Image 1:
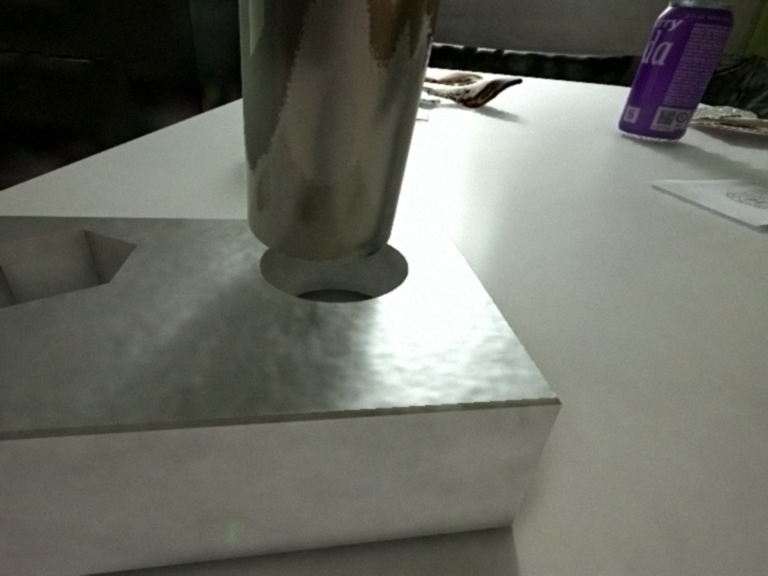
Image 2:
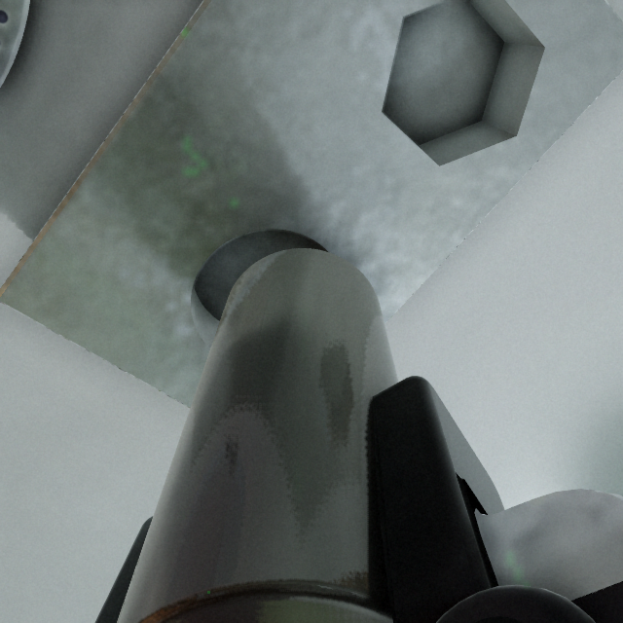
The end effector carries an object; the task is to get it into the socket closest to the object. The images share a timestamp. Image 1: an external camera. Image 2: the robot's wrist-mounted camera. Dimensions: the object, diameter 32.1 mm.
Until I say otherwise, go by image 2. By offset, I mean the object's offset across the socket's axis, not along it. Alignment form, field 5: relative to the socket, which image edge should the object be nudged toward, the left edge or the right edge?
Left edge
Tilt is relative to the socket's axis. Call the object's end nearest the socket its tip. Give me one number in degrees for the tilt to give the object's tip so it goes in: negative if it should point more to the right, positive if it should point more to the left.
+9°
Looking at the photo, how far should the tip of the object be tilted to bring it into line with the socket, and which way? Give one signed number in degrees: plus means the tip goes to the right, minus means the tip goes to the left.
-9°
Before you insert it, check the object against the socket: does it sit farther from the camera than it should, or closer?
Farther
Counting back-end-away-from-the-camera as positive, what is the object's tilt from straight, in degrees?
-5 degrees
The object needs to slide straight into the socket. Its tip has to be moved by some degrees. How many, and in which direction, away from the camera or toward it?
5 degrees, toward the camera.
